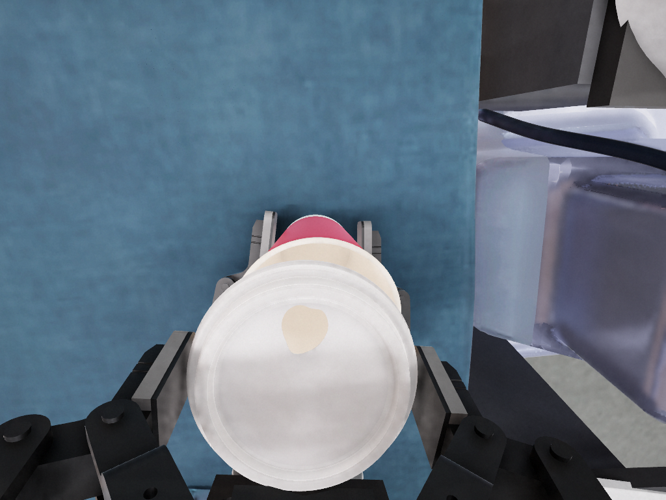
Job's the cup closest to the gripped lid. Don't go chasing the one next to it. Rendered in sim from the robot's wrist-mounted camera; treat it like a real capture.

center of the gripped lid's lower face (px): (304, 372)
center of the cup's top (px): (317, 320)
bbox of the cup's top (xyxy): [231, 238, 402, 391]
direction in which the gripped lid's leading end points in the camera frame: [-0.08, -0.09, 0.99]
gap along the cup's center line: 39.0 mm
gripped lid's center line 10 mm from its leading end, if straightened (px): (304, 390)
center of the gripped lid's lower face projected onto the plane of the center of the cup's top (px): (306, 320)

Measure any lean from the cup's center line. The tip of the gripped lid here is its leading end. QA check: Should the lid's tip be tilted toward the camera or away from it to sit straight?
The tip should be tilted 12° toward the camera.

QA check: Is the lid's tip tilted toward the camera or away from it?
The tip is tilted 12° away from the camera.

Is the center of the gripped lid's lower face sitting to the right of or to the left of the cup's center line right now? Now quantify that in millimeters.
5.1 mm left

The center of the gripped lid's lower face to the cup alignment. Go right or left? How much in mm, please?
5.1 mm right

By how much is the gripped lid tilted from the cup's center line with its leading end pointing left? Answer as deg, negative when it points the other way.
1

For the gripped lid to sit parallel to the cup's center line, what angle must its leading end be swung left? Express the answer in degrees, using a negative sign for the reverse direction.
-1
